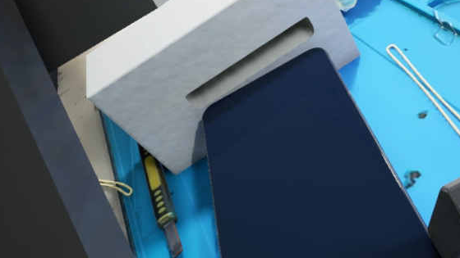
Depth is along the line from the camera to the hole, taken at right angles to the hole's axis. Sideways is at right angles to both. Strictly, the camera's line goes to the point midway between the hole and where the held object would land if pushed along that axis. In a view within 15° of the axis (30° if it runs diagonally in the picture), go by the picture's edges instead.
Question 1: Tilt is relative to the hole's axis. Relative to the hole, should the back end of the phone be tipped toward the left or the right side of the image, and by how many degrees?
Toward the right side, 7.0 degrees

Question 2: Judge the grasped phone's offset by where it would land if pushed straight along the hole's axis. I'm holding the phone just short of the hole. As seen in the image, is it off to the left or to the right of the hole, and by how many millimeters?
To the right, 0.9 mm

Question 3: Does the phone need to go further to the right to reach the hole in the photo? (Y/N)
N

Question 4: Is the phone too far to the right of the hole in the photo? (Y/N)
Y

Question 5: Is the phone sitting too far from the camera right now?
Yes

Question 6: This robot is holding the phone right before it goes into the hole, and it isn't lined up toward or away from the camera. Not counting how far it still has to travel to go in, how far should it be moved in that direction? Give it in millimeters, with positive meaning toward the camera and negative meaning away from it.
+6.0 mm
